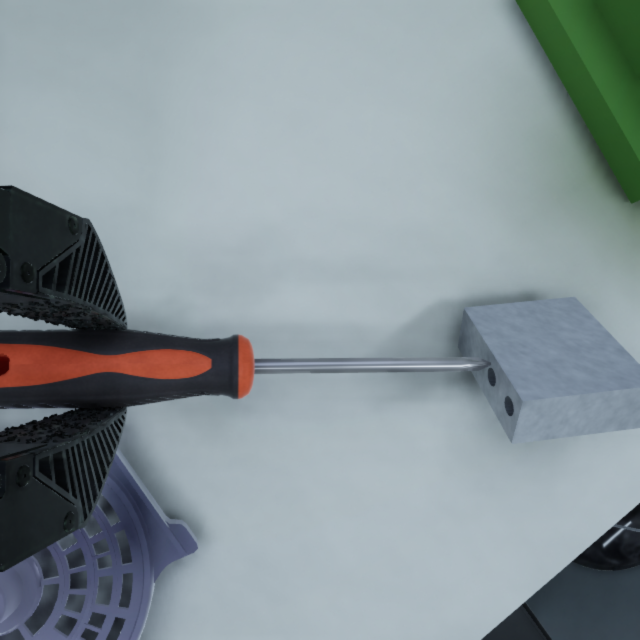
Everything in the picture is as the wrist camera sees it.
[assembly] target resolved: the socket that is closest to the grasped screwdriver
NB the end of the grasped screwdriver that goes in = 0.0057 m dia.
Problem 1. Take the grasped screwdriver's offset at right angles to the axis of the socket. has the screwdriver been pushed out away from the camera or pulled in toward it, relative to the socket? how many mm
pulled in toward the camera, 2.3 mm

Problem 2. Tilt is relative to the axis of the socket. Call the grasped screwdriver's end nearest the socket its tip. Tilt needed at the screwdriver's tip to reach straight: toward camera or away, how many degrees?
Toward, 4°

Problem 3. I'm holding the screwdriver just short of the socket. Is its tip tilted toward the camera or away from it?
Away from the camera.

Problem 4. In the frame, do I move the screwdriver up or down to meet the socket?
down

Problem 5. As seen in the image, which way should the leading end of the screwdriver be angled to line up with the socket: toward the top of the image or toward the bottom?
top

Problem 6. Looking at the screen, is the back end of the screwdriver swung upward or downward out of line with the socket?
upward
